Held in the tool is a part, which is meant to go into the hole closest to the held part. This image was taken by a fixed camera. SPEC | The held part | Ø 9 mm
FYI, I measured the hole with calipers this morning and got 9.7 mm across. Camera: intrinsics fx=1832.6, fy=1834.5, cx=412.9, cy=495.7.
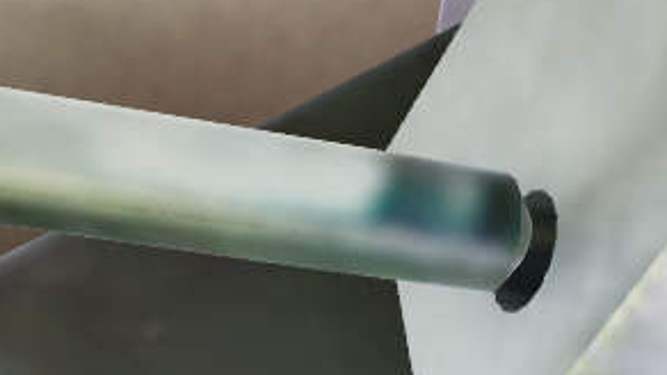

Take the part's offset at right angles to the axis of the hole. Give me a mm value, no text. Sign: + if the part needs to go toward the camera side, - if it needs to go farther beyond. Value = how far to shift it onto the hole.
-2.5

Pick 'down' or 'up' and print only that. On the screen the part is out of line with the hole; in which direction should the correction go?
down

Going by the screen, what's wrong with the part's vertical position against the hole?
It's high

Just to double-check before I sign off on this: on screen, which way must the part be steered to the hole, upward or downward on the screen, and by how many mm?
Downward, 1.0 mm

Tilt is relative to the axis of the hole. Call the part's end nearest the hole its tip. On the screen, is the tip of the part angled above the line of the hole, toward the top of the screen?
Yes

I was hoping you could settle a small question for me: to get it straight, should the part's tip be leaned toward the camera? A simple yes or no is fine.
No

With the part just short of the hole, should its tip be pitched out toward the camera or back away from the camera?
Back away from the camera
